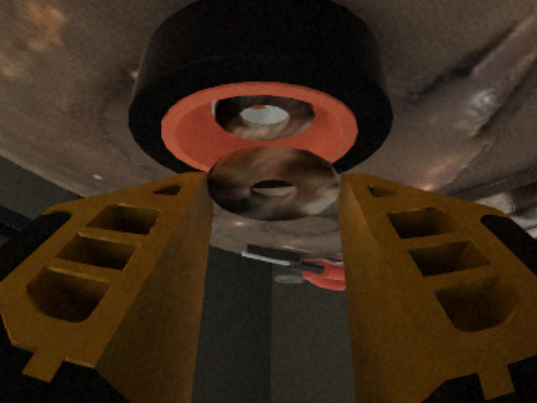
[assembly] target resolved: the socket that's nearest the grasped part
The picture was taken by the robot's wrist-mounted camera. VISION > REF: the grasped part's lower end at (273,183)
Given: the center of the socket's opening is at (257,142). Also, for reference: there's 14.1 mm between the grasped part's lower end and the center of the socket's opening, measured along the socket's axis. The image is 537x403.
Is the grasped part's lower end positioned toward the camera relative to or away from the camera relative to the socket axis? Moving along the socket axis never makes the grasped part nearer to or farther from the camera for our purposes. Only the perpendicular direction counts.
Toward

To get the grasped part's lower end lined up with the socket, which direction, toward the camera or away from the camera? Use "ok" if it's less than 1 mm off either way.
Away

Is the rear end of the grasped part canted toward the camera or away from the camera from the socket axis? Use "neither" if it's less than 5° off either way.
Toward

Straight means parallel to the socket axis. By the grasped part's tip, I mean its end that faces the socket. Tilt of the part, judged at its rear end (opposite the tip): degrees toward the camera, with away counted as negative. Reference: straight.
10.7°

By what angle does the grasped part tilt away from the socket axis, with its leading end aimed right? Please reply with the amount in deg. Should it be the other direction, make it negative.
0.4

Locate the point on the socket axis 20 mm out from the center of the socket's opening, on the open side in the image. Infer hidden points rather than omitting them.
(255,215)

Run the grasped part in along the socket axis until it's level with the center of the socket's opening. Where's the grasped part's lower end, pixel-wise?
(273,131)
